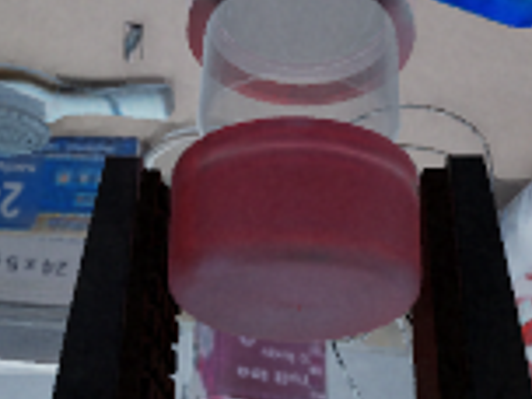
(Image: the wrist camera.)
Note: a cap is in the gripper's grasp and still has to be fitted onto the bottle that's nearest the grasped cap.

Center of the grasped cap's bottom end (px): [295, 183]
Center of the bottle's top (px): [298, 130]
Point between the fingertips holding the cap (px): [295, 213]
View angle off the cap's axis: 60 degrees
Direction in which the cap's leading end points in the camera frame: [-0.02, -0.79, 0.62]
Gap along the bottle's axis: 5.2 mm
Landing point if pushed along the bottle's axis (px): [296, 149]
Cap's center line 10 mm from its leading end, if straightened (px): [294, 253]
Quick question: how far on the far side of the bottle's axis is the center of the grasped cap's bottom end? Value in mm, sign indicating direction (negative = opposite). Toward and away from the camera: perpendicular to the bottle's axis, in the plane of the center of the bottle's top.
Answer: +4.7
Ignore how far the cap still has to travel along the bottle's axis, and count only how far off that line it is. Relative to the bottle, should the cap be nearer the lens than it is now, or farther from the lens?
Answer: Nearer
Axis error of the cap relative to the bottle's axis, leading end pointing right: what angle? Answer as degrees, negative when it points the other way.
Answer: -1
